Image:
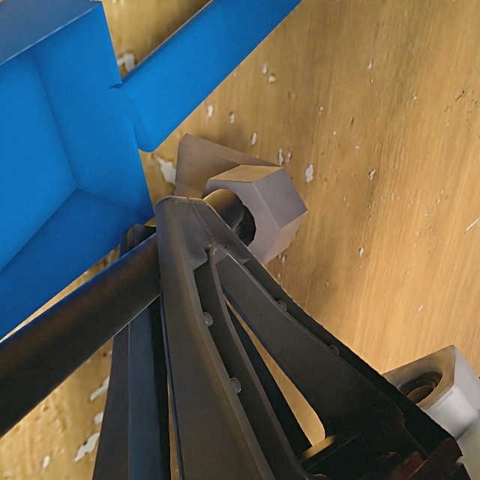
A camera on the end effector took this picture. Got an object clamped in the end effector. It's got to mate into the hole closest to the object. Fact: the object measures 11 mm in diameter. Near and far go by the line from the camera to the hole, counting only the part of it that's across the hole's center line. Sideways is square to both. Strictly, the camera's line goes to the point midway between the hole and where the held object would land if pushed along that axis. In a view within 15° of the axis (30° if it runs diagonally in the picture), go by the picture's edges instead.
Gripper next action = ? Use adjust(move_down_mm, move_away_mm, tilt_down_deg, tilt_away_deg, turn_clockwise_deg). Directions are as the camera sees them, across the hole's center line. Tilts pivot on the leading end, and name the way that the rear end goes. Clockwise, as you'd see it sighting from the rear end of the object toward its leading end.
adjust(5.0, 3.6, -6, 6, 0)
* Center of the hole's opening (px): (233, 224)
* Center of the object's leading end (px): (227, 207)
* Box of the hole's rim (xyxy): [211, 199, 255, 249]
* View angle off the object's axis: 31°
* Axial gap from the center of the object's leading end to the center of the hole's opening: 3.3 mm
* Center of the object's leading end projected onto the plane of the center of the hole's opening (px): (233, 203)
